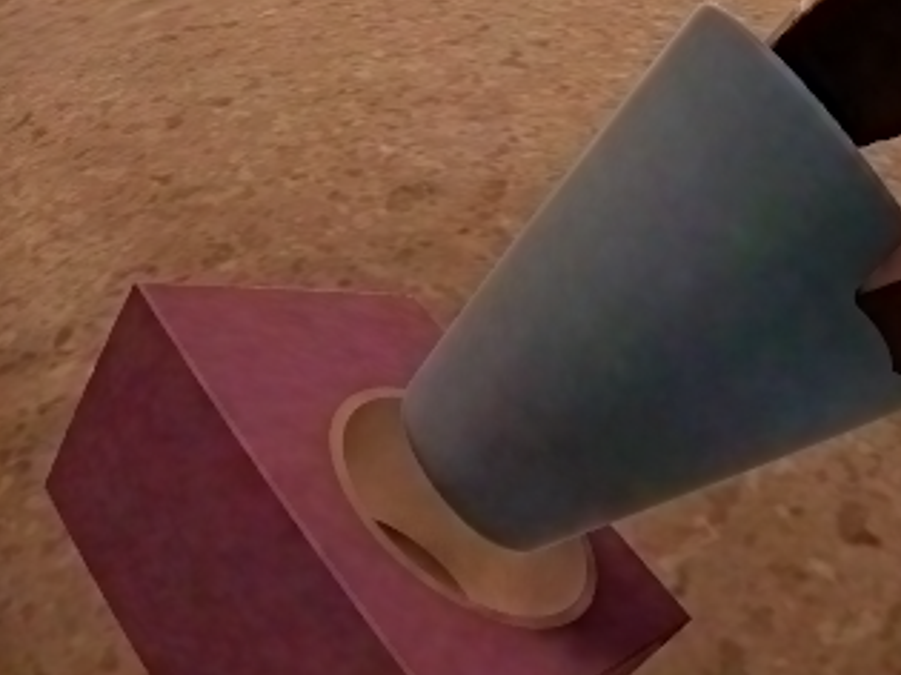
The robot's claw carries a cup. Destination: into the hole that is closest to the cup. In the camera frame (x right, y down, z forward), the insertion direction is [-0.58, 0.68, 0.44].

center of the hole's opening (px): (470, 498)
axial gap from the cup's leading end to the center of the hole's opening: 6.9 mm

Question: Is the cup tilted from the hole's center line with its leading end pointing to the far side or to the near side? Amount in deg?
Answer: 5.1 degrees to the near side

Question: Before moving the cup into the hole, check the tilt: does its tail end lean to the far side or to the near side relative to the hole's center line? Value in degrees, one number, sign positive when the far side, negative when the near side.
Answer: 5.1
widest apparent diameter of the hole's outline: 291 px
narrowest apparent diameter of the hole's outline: 150 px
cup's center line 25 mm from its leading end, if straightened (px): (543, 380)
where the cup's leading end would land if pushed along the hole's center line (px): (452, 491)
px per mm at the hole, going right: 4.8
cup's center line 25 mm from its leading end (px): (564, 397)
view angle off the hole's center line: 59.5 degrees

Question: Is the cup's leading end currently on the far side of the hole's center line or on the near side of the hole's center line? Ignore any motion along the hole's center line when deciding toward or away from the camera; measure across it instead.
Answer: near side

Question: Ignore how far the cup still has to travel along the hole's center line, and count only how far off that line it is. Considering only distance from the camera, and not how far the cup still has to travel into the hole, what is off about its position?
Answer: It is too close to the camera

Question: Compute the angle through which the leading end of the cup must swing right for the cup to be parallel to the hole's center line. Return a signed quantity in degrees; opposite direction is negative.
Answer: 12.3

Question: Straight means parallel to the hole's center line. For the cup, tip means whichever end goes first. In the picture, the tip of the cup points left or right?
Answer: left
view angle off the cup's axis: 66.4 degrees
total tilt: 13.3 degrees
